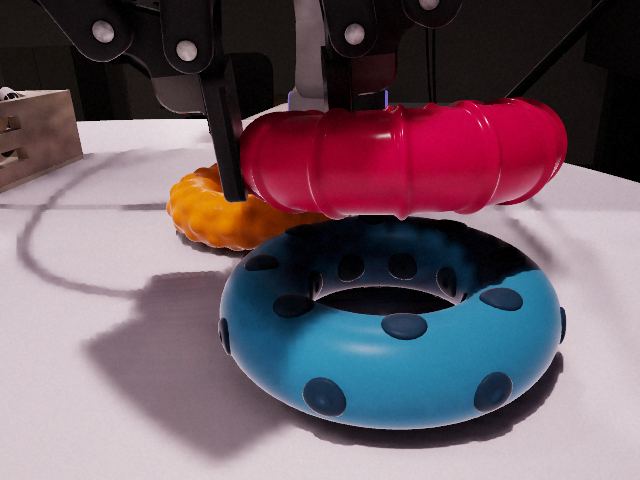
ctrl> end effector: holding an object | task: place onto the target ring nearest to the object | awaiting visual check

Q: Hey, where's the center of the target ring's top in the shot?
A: [385, 255]
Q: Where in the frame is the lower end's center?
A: [394, 196]
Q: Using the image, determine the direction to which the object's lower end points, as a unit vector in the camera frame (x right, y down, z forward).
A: [0.06, 0.97, 0.24]
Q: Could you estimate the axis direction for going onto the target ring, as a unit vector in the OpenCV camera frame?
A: [0.03, 0.93, 0.38]
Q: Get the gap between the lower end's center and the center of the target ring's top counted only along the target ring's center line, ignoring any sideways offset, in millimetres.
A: 11.3 mm
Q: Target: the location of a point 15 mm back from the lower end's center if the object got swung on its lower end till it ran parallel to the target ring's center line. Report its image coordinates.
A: [395, 147]
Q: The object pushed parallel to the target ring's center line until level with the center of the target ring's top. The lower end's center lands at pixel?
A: [394, 230]
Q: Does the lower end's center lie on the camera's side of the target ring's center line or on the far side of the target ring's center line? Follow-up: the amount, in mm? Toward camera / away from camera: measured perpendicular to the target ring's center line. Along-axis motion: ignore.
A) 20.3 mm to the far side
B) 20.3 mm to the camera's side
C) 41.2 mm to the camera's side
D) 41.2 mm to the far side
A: A
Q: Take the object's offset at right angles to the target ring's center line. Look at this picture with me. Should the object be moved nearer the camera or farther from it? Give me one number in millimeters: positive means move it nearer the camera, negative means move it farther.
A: +20.3 mm
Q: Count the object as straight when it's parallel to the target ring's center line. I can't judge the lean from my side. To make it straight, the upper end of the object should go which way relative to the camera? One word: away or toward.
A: toward
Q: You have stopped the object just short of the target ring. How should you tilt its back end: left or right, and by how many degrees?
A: Right, 2°
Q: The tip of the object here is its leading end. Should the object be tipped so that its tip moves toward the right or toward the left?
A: Its tip should move toward the left.
